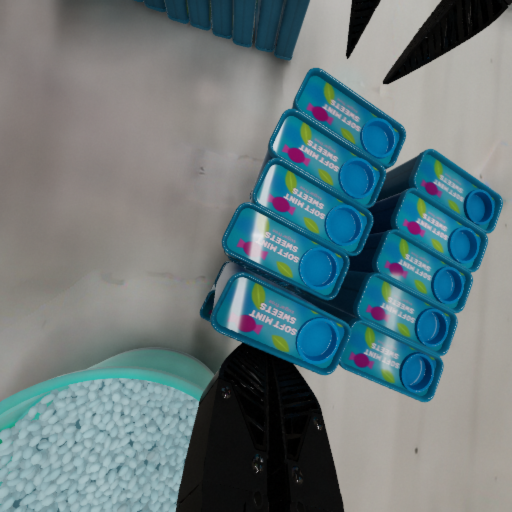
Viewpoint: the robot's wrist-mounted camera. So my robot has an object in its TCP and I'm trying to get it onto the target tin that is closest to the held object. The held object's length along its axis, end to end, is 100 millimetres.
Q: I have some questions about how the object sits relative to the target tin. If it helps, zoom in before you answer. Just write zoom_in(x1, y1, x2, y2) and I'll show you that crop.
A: zoom_in(180, 230, 310, 360)
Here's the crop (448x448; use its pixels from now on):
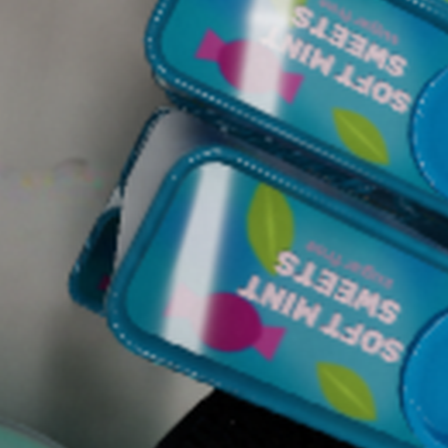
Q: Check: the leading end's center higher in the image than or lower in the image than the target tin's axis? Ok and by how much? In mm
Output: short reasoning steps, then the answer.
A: Leading end at (257, 205), target tin at (245, 200)
Gap along the axis ≈ 10.2 mm
Pushed straight on, it lands at (252, 200)
Its miss has a component of 0.3 px toward the top of the picture
Scale that way ≈ 2.93 px/mm
Offset = 0.3 / 2.93 = 0.1 mm
Answer: Higher, 0.1 mm
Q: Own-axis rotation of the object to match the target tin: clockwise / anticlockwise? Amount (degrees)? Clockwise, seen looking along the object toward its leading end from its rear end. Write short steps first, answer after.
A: Across its leading end, its midline runs from (232, 254) to (281, 156)
Matched to the target tin, that would run from (233, 254) to (280, 156)
So it's rolled about 1° clockwise
Answer: Anticlockwise, 1°
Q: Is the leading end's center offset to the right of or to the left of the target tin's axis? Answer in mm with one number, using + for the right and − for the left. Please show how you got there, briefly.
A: Leading end at (257, 205), target tin at (245, 200)
Gap along the axis ≈ 10.2 mm
Pushed straight on, it lands at (252, 200)
Its miss has a component of 7.1 px to the right
Scale that way ≈ 2.9 px/mm
Offset = 7.1 / 2.9 = 2.4 mm
Answer: 2.4
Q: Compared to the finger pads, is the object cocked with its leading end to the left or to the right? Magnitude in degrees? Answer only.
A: Left, 1°
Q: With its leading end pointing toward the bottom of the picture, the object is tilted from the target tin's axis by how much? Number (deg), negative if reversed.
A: -3
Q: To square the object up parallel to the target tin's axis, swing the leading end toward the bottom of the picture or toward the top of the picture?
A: Down
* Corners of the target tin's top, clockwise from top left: (156, 98), (375, 203), (331, 298), (107, 197)
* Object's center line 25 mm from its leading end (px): (273, 224)
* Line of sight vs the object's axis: 17°
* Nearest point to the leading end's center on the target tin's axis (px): (249, 205)
